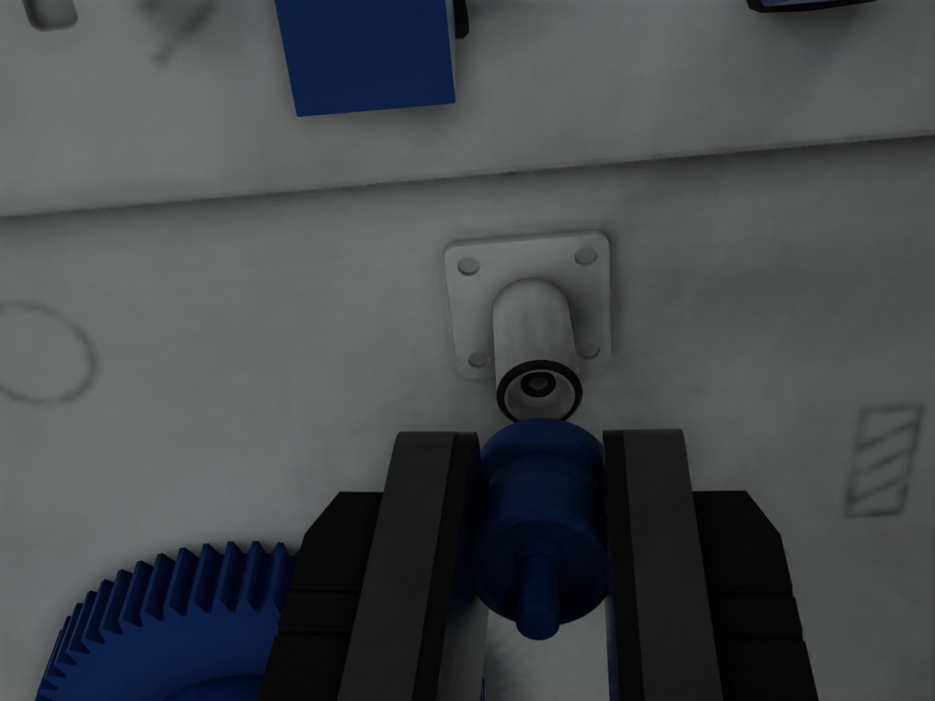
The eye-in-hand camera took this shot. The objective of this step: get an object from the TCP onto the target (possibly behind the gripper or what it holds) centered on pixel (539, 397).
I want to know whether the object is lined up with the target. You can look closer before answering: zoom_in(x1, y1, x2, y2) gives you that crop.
zoom_in(270, 161, 810, 701)
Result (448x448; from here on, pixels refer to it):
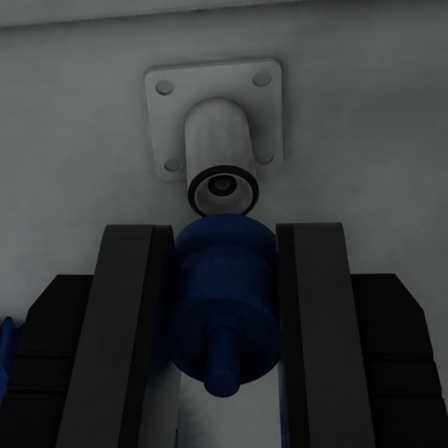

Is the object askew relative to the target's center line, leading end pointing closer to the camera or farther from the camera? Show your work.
If it were straight, the object would be seen about 43° from end-on
It's seen about 33° from end-on
Its rear end leans 43 - 33 = 10° closer to the camera, so its leading end points farther from the camera
=> Farther

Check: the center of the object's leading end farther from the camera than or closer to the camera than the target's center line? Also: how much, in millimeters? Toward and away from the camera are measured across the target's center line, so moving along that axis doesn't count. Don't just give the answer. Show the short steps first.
Leading end at (227, 262), target at (223, 196)
Gap along the axis ≈ 5.1 mm
Pushed straight on, it lands at (224, 233)
Its miss has a component of 36.8 px farther from the camera
Scale that way ≈ 6.45 px/mm
Offset = 36.8 / 6.45 = 5.7 mm
=> 5.7 mm farther

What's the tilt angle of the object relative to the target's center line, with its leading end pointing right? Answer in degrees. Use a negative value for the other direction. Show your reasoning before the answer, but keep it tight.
Leading end at (227, 262)
20 mm back along its center line: (222, 374)
If it were straight, that would be at (240, 400)
The difference has a component of 15.7 px left
At about 10.27 px/mm, that's 15.7 / 10.27 = 1.5 mm
Its rear end leans asin(1.5 / 20) = 4° that way, so its leading end points right
=> 4
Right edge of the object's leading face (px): (286, 259)
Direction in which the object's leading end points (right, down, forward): [0.09, -0.44, 0.89]
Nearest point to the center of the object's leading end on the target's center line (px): (226, 224)
